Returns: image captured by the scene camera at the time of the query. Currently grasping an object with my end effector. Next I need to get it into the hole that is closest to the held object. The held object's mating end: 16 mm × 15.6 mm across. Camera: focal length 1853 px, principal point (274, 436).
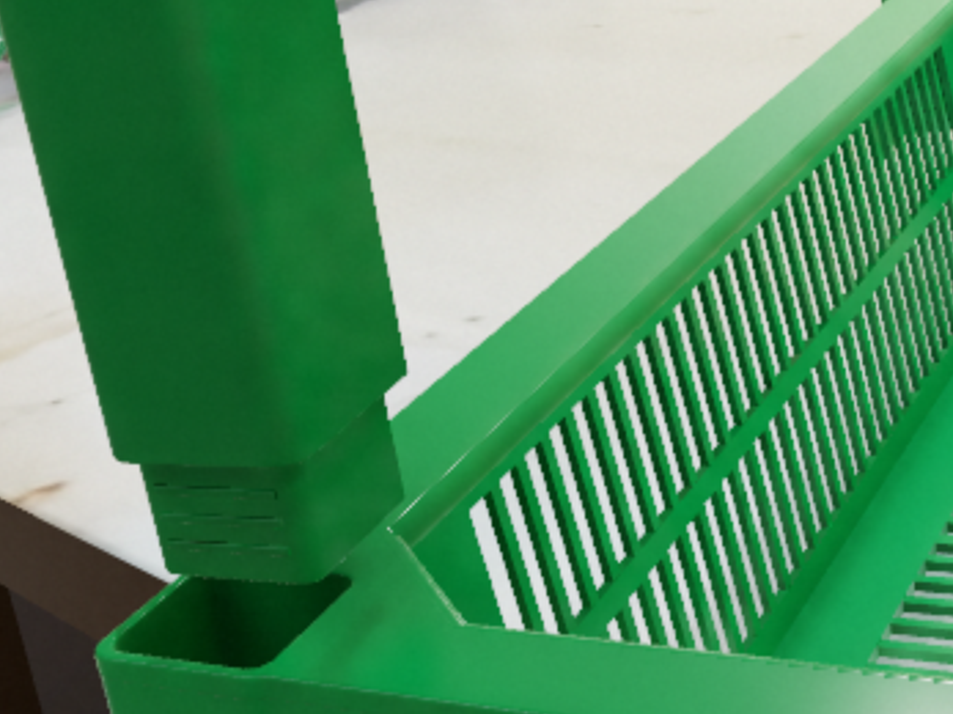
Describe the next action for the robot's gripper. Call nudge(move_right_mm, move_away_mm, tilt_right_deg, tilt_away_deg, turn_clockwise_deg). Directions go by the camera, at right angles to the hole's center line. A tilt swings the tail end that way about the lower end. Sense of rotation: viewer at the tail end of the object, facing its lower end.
nudge(-5.6, 0.3, 1, 0, 1)

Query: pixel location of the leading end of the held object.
(283, 537)

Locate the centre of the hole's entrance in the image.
(233, 614)

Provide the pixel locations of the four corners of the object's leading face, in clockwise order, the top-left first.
(159, 574), (254, 494), (405, 501), (317, 587)

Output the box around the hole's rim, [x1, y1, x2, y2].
[104, 563, 359, 672]

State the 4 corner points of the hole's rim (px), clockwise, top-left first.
(104, 650), (208, 563), (359, 578), (261, 672)

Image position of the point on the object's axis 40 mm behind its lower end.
(177, 75)

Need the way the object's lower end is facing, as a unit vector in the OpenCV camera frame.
[0.21, 0.91, 0.35]

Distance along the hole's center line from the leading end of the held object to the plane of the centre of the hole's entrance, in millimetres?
6.1 mm

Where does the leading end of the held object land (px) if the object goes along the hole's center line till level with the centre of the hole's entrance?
(297, 601)

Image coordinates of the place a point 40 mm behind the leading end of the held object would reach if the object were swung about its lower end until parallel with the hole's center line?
(185, 74)
